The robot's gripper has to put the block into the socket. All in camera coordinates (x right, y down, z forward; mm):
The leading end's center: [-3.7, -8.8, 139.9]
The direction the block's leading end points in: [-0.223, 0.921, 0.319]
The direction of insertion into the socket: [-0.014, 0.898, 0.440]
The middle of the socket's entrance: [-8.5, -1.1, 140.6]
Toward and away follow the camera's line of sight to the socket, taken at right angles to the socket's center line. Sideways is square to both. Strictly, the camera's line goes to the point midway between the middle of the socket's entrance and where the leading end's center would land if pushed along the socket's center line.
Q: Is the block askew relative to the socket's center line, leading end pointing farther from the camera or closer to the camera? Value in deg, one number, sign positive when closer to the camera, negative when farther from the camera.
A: 6

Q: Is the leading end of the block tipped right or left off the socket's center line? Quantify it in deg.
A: left, 12°

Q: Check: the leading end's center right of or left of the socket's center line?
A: right

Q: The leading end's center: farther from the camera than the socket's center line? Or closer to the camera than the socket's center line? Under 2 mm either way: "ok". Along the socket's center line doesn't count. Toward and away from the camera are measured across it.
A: farther
